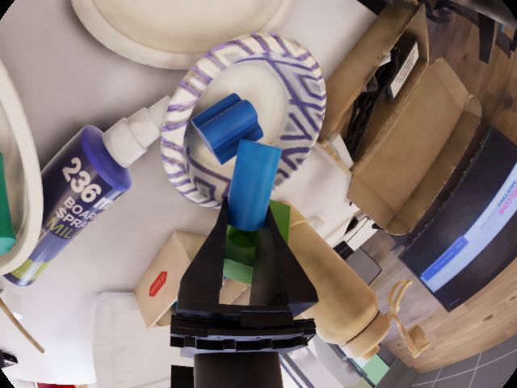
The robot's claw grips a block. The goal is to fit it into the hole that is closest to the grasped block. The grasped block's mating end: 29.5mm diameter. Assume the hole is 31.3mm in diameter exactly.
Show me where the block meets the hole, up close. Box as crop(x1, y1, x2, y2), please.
crop(170, 120, 350, 300)
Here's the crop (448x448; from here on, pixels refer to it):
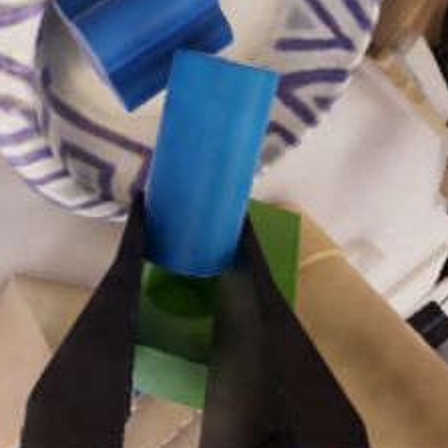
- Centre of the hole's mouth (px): (185, 284)
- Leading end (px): (183, 254)
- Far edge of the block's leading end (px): (191, 237)
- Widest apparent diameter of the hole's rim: 88 px
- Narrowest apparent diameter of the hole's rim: 63 px
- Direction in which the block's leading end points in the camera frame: [-0.22, 0.94, 0.26]
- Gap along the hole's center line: 0.0282 m

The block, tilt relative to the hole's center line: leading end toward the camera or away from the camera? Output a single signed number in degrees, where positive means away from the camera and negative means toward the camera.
-20

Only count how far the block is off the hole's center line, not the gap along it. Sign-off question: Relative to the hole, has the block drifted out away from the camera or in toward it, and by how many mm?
In toward the camera, 15.2 mm
